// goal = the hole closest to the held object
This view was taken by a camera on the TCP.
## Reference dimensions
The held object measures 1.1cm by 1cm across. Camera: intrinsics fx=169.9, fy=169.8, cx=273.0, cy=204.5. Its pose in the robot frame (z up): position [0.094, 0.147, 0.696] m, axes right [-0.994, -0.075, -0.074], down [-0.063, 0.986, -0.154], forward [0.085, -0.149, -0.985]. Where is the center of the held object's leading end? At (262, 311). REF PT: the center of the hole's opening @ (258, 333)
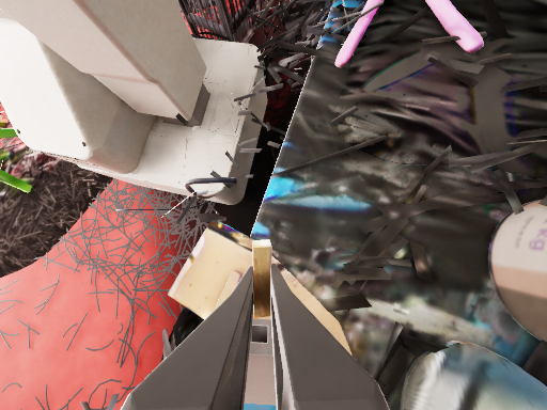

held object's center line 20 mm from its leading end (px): (262, 284)
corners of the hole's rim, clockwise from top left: (251, 325), (268, 326), (267, 342), (248, 341)
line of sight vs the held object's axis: 47°
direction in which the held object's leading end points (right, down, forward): [-0.01, 0.98, 0.19]
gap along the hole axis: 16.4 mm
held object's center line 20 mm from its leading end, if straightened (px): (262, 286)
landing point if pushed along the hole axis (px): (261, 329)
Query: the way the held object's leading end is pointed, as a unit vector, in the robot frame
[-0.03, 0.94, -0.34]
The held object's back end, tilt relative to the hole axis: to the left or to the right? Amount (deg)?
left, 1°
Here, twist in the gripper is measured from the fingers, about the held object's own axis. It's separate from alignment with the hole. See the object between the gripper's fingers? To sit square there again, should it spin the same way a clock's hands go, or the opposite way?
It should spin the same way as a clock's hands, by 6°.
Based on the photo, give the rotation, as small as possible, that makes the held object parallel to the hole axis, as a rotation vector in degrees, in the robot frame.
[-6, -1, -2]
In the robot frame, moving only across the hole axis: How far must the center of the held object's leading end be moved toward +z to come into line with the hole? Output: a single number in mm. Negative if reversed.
2.7
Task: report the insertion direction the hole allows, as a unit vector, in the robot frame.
[0.00, 0.90, -0.44]
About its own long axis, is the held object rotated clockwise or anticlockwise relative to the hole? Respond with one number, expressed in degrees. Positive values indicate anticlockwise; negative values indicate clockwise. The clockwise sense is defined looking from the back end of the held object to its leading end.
10
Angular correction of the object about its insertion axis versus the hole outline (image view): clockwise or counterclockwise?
clockwise
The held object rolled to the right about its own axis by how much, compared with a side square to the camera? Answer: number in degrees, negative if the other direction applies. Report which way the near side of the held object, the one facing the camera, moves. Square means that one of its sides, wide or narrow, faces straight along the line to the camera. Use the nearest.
5
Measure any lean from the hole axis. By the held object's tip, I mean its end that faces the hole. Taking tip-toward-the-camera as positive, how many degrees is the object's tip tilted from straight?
6 degrees
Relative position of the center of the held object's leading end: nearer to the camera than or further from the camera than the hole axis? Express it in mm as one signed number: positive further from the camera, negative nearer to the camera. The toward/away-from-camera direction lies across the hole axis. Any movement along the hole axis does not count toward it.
2.7
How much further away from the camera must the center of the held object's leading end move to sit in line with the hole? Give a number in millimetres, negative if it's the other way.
-2.7
